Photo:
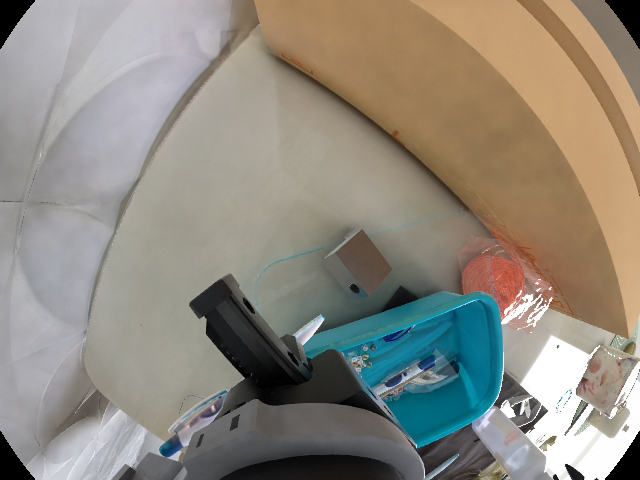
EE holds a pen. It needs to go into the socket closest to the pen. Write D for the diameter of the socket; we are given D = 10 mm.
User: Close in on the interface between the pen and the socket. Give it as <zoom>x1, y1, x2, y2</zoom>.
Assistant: <zoom>290, 250, 390, 350</zoom>
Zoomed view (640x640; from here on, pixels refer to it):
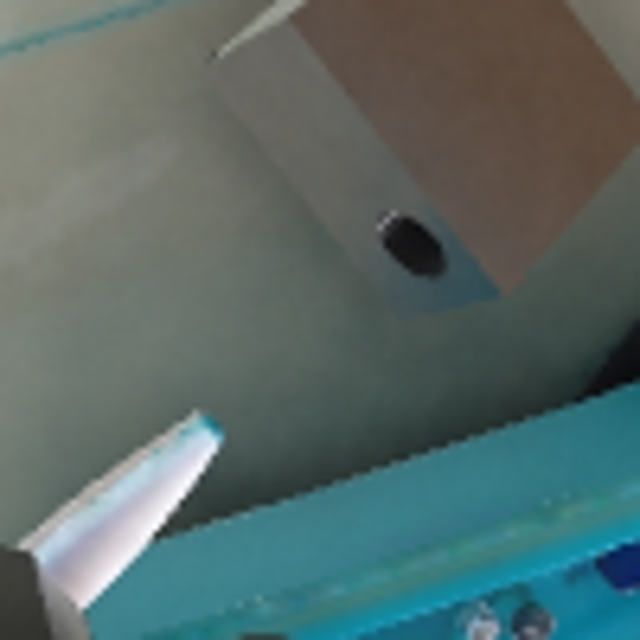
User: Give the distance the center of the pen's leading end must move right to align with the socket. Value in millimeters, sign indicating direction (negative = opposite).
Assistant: 1.6
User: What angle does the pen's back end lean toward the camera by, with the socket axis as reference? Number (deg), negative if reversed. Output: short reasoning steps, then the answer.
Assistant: If it were straight, the pen would be seen about 69° from end-on
It's seen about 71° from end-on
Its back end leans 71 - 69 = 2° away from the camera, so its leading end points toward the camera
Answer: -2
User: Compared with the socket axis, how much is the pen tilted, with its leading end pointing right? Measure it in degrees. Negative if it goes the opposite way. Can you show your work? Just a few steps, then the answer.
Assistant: Leading end at (212, 423)
10 mm back along its center line: (145, 487)
If it were straight, that would be at (146, 487)
The difference has a component of 0.5 px left
At about 9.87 px/mm, that's 0.5 / 9.87 = 0.1 mm
Its back end leans asin(0.1 / 10) = 1° that way, so its leading end points right
Answer: 1
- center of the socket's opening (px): (411, 245)
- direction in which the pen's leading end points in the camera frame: [0.68, -0.54, 0.50]
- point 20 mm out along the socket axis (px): (299, 359)
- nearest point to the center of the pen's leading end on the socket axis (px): (216, 442)
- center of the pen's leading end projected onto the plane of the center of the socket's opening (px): (411, 224)
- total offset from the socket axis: 3.7 mm
